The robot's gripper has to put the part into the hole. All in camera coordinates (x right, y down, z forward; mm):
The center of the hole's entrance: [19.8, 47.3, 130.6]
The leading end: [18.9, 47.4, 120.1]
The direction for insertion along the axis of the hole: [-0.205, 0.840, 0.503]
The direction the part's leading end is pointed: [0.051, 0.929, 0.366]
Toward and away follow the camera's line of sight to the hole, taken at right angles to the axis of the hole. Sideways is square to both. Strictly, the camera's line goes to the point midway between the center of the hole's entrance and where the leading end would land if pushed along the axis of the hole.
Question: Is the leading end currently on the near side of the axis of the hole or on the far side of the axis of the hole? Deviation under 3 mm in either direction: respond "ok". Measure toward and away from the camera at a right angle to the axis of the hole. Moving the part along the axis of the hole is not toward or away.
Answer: Near side

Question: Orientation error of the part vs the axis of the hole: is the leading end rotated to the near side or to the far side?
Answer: Near side

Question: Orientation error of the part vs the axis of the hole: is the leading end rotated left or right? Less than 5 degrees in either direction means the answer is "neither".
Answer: Right
